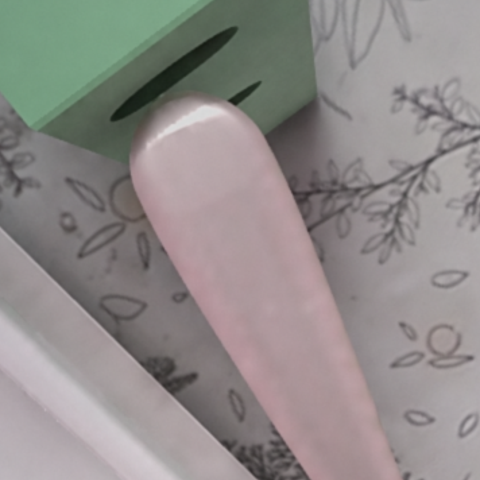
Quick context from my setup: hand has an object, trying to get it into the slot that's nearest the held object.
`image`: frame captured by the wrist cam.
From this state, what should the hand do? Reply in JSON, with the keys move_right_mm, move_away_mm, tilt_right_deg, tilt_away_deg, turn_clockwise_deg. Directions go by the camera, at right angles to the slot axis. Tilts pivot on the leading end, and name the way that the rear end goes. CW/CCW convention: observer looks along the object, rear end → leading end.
{"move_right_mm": 2.2, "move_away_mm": 3.1, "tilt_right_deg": 11, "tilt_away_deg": 0, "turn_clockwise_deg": 0}
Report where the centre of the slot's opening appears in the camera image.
[173, 74]
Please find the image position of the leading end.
[165, 95]
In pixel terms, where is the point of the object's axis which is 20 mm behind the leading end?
[252, 264]
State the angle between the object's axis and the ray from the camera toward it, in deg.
75.9
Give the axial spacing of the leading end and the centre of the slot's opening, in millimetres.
2.1
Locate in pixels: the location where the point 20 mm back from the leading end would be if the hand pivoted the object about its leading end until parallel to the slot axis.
[278, 249]
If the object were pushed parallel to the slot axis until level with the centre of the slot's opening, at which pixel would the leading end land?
[152, 78]
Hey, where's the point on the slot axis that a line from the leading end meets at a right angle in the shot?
[186, 90]
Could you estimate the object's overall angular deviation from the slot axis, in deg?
10.6
